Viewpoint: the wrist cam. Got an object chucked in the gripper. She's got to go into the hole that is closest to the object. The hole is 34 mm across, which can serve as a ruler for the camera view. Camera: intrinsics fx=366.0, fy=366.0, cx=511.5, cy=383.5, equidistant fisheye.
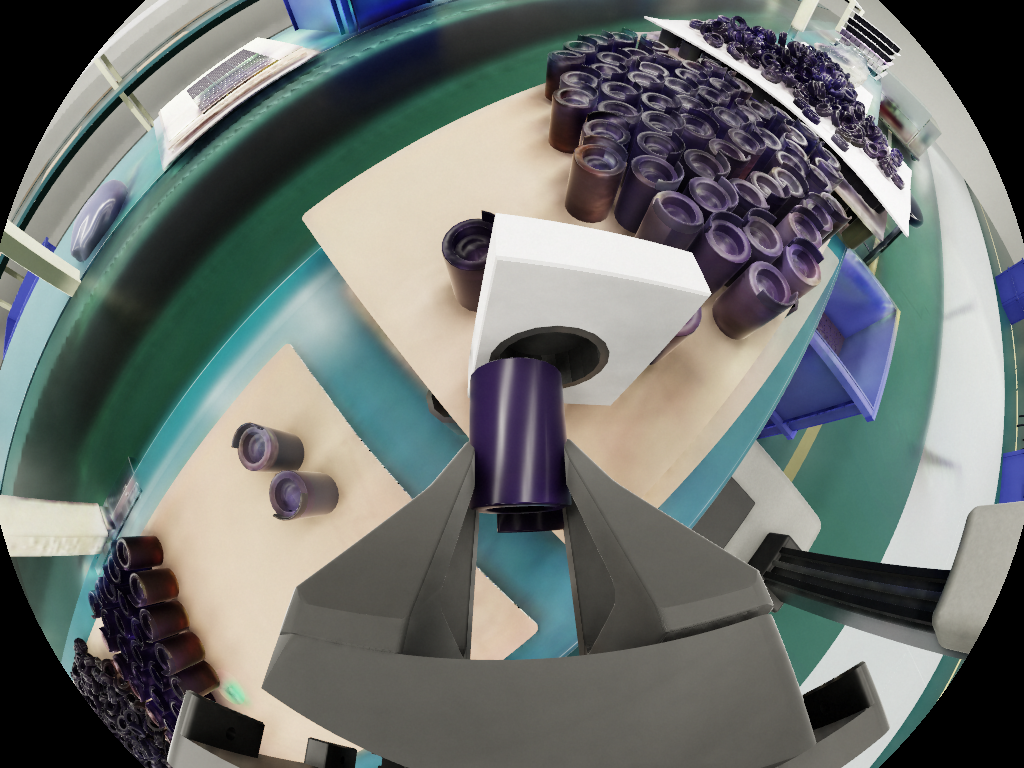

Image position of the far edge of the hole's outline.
x=549, y=386

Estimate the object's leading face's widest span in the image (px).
91 px

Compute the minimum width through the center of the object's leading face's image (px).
40 px

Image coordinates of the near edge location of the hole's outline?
x=549, y=332

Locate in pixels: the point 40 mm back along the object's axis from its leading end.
x=520, y=499

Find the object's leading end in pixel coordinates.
x=515, y=378

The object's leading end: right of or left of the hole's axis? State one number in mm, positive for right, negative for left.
-11.6

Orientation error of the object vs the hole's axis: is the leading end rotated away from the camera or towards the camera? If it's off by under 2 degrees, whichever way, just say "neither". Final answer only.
Towards

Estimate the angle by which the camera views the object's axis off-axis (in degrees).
64.1 degrees

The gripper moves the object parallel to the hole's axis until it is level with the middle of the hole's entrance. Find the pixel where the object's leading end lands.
x=515, y=368

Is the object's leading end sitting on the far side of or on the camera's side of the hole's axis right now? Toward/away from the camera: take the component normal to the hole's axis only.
Far side

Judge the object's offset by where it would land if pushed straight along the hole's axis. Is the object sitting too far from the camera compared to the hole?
Yes

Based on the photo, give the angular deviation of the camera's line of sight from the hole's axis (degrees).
58.7 degrees

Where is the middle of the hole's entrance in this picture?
x=549, y=362
